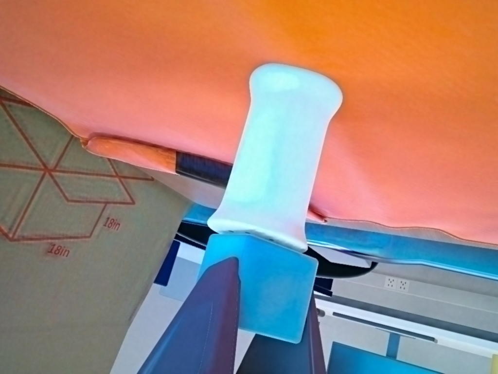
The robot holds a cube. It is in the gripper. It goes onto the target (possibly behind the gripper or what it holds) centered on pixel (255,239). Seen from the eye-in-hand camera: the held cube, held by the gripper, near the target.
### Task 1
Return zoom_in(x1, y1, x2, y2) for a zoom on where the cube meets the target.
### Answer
zoom_in(140, 154, 360, 374)
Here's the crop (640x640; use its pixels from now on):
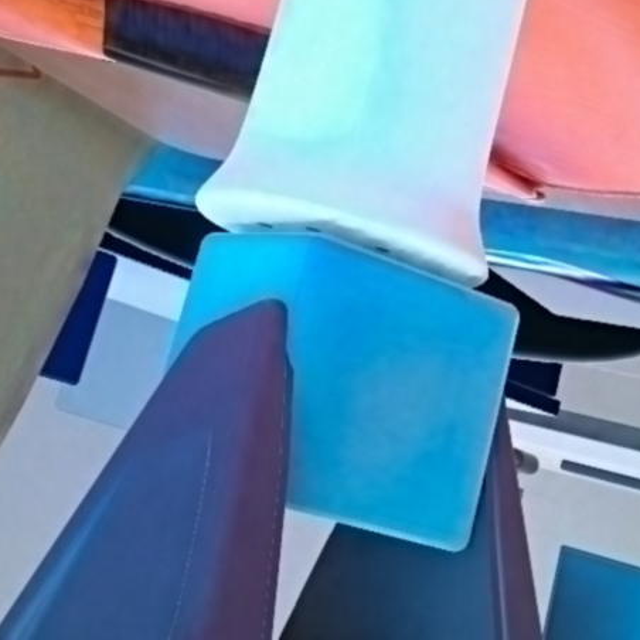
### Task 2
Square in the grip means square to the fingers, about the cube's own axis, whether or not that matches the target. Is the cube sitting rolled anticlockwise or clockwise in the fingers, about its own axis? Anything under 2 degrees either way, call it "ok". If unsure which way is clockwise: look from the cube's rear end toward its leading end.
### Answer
anticlockwise
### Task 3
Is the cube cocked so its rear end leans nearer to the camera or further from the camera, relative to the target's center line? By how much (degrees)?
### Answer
0 degrees
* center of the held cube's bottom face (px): (358, 267)
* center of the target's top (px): (337, 249)
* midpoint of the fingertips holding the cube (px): (359, 358)
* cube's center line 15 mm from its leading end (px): (318, 420)
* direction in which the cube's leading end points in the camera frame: [0.26, -0.93, 0.26]
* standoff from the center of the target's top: 1.1 mm
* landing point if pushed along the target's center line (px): (361, 256)
